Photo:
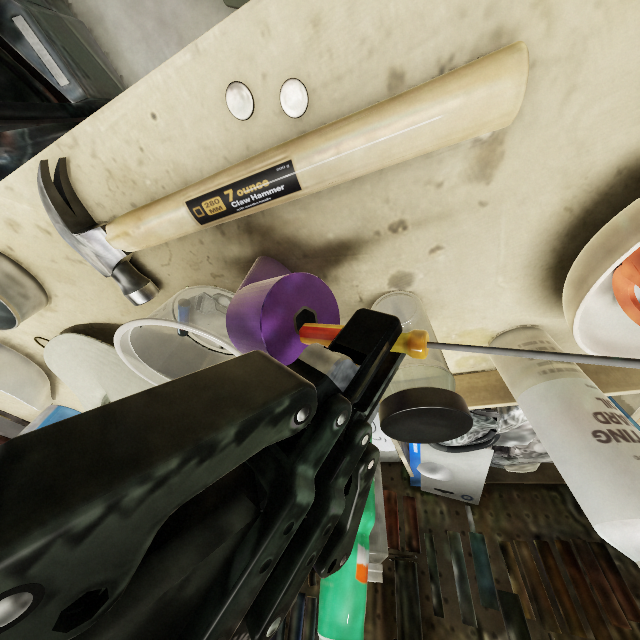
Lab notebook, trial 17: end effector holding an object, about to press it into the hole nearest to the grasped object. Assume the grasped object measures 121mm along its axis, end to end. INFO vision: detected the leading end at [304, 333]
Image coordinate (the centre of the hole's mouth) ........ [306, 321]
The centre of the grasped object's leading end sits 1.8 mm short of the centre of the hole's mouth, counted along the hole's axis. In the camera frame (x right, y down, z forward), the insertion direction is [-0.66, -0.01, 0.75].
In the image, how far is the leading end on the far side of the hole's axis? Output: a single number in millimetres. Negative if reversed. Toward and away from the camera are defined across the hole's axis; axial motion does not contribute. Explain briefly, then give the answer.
Leading end at [304, 333], hole at [306, 321]
Gap along the axis ≈ 1.8 mm
Pushed straight in, it lands at [302, 333]
Its miss has a component of 2.6 px toward the camera
Scale that way ≈ 1.45 px/mm
Offset = 2.6 / 1.45 = 1.8 mm
Final answer: -1.8
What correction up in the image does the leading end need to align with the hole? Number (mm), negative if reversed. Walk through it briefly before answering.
Leading end at [304, 333], hole at [306, 321]
Gap along the axis ≈ 1.8 mm
Pushed straight in, it lands at [302, 333]
Its miss has a component of 11.8 px down in the image
Scale that way ≈ 1.82 px/mm
Offset = 11.8 / 1.82 = 6.5 mm
Final answer: +6.5
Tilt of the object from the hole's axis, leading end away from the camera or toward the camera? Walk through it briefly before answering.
If it were straight, the object would be seen about 37° from end-on
It's seen about 51° from end-on
Its back end leans 51 - 37 = 14° away from the camera, so its leading end points toward the camera
Final answer: Toward
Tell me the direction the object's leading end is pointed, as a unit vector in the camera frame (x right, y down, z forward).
[-0.81, -0.04, 0.58]
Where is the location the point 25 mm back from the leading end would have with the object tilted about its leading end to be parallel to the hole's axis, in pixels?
[338, 336]
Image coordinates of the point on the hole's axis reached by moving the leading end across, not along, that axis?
[308, 321]
